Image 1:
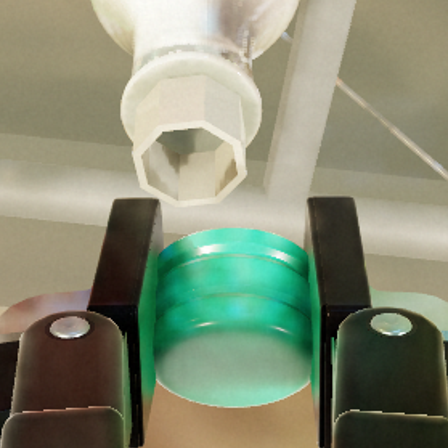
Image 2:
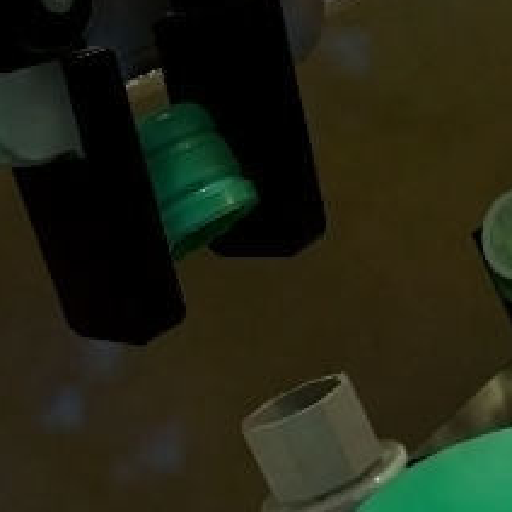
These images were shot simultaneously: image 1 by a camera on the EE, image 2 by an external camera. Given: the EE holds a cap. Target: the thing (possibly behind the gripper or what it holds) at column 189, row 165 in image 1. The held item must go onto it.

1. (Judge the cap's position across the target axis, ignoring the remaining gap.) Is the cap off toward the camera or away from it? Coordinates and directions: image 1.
toward
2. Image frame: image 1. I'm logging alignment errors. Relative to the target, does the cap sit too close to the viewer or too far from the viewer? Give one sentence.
It sits too close to the viewer.
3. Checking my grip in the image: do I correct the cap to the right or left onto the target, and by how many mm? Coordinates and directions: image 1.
Left, 7.3 mm
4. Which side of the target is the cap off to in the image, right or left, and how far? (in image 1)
Right, 7.3 mm
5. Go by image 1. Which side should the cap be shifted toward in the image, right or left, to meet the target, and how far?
Left, 7.3 mm
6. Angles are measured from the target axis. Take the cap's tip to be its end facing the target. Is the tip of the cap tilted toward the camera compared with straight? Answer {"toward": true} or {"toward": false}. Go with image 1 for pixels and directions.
{"toward": true}
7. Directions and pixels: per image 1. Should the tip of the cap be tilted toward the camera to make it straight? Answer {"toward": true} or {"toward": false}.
{"toward": false}
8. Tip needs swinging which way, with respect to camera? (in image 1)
Away from the camera.
